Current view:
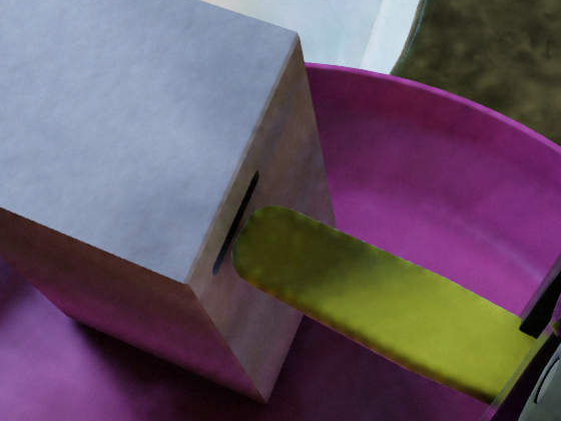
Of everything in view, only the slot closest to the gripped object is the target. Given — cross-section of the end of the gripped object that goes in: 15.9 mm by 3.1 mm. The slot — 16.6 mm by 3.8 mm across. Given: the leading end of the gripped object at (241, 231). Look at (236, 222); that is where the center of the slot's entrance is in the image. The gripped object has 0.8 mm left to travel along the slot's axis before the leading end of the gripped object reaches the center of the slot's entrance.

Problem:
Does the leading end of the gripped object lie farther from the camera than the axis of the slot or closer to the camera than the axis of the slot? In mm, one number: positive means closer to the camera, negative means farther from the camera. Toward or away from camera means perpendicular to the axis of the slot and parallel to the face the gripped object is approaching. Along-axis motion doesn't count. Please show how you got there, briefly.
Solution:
Leading end at (241, 231), slot at (236, 222)
Gap along the axis ≈ 0.8 mm
Pushed straight in, it lands at (236, 229)
Its miss has a component of 2.4 px farther from the camera
Scale that way ≈ 1.63 px/mm
Offset = 2.4 / 1.63 = 1.5 mm
=> -1.5
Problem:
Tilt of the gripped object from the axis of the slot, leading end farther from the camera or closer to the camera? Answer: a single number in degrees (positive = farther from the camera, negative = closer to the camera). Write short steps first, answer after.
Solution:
If it were straight, the gripped object would be seen about 77° from end-on
It's seen about 81° from end-on
Its back end leans 81 - 77 = 4° farther from the camera, so its leading end points closer to the camera
=> -4
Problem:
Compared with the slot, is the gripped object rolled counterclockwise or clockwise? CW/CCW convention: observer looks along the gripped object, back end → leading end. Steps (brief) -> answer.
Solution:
Across its leading end, its midline runs from (223, 258) to (257, 204)
Matched to the slot, that would run from (223, 265) to (258, 197)
So it's rolled about 24° clockwise
=> clockwise
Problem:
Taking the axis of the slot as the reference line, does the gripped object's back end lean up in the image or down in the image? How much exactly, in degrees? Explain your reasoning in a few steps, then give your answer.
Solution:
Leading end at (241, 231)
30 mm back along its center line: (432, 326)
If it were straight, that would be at (438, 309)
The difference has a component of 18.7 px down in the image
At about 7.27 px/mm, that's 18.7 / 7.27 = 2.6 mm
Its back end leans asin(2.6 / 30) = 5° that way, so its leading end points up in the image
=> down, 5 deg
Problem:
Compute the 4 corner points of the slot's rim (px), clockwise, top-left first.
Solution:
(257, 167), (260, 176), (215, 277), (211, 270)
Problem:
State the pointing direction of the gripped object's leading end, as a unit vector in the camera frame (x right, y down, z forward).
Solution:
[-0.88, -0.40, 0.26]
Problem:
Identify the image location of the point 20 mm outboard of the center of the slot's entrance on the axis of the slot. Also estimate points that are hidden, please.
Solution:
(366, 273)
